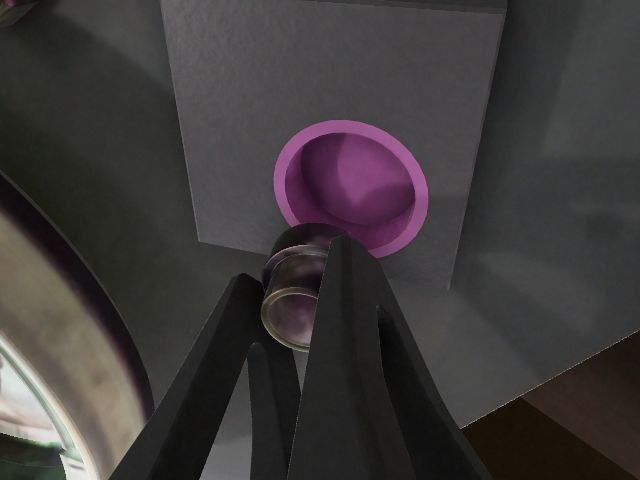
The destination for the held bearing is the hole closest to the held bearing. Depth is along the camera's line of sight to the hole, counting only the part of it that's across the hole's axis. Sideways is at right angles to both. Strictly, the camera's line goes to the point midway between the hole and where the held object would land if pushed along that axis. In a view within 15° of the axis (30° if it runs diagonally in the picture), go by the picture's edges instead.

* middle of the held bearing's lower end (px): (322, 265)
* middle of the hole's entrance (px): (347, 195)
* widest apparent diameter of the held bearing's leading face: 105 px
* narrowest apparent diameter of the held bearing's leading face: 81 px
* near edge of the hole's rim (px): (374, 140)
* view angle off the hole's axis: 33 deg
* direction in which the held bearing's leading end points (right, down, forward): [0.21, -0.57, 0.80]
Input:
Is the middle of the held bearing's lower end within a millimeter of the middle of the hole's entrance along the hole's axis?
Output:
no
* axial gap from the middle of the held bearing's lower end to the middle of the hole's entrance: 5.4 mm
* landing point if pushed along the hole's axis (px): (328, 251)
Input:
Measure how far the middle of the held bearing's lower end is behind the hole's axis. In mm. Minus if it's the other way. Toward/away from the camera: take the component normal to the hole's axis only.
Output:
17.0
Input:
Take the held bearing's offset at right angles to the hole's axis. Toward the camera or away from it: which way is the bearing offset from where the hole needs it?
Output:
Away
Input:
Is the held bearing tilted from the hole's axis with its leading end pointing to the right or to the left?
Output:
left
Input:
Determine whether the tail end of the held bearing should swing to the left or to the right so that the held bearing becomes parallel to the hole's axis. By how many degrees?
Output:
left, 4 deg
